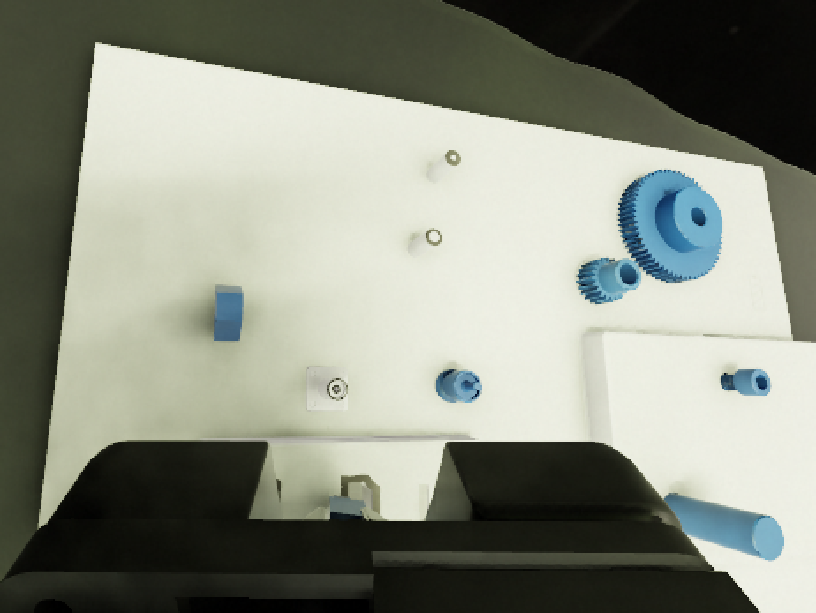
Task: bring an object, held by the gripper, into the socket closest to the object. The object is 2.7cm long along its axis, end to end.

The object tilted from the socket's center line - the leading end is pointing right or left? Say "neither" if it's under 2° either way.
right

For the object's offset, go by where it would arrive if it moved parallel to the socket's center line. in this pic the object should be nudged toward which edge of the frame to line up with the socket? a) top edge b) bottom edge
a
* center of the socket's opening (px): (360, 507)
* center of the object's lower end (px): (341, 519)
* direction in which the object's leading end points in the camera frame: [0.00, 0.13, 0.99]
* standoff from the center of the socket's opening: 4.5 mm
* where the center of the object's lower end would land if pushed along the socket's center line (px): (338, 516)
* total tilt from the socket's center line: 15°
